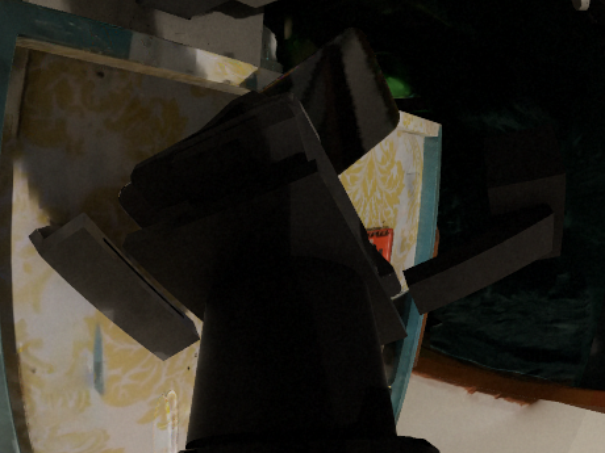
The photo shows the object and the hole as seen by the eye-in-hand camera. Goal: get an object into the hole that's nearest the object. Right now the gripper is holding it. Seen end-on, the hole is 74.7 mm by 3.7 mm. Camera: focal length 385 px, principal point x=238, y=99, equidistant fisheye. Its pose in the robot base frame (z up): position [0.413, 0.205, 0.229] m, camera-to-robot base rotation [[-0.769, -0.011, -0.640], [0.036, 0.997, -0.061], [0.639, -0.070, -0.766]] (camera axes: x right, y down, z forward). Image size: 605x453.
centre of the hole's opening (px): x=146, y=282
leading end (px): x=152, y=241
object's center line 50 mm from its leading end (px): x=225, y=191
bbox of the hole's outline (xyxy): [103, 236, 184, 319]
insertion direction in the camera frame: [-0.81, 0.56, -0.18]
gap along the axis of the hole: 17 mm
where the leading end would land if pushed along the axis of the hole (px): x=129, y=256
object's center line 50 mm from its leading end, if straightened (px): x=225, y=190
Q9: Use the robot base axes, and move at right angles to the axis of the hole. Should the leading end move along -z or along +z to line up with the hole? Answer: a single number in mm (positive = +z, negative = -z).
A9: 9
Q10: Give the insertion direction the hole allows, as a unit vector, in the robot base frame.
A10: [0.73, 0.54, -0.42]
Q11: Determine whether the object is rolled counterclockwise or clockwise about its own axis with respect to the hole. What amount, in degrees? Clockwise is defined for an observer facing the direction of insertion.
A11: 0°
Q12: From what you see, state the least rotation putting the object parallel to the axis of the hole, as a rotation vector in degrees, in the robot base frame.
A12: [2, -3, -1]
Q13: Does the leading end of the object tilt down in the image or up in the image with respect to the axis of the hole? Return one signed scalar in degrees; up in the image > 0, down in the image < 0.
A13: 1
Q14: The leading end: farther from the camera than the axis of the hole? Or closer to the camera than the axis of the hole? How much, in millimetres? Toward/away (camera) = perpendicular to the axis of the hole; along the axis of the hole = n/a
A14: Unclear from this view: somewhere between 5 mm closer and 6 mm farther. A closer look or another angle would help.
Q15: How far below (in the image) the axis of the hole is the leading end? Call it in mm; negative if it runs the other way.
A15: -17
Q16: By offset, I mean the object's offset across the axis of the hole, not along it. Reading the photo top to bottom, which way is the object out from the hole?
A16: Toward the top
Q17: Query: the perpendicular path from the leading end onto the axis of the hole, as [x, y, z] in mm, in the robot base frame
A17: [-4.8, 13.7, 9.4]
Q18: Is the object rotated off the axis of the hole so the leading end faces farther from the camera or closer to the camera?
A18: farther
